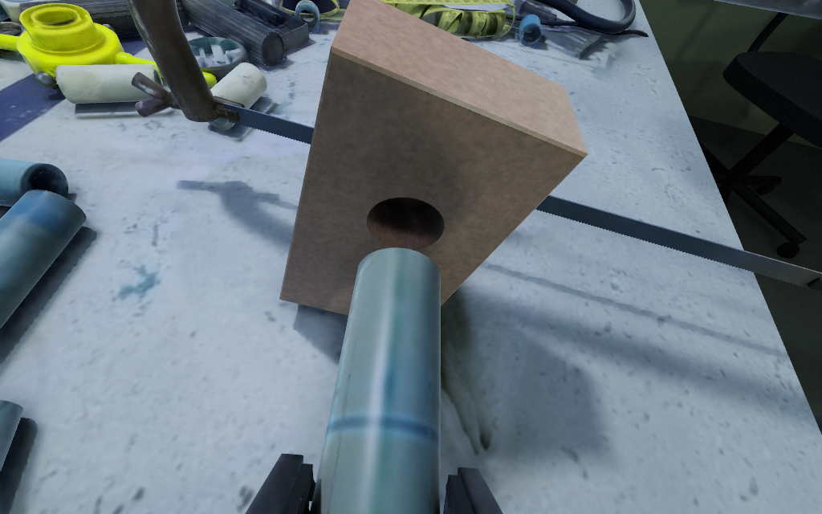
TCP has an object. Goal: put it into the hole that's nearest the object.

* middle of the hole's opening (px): (405, 225)
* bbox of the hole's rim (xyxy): [366, 197, 444, 249]
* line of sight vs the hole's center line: 49 deg
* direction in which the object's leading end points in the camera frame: [0.06, -0.75, 0.66]
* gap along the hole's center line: 19.3 mm
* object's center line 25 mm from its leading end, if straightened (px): (390, 357)
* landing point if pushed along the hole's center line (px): (404, 225)

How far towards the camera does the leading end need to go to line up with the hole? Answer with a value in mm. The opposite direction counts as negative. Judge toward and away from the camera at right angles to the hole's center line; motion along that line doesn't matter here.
-0.2

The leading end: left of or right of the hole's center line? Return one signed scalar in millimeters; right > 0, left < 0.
-0.5

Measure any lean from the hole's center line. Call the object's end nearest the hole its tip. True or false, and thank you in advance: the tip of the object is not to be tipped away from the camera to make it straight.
True

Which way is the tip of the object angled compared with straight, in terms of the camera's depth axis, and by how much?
Away from the camera, 5°
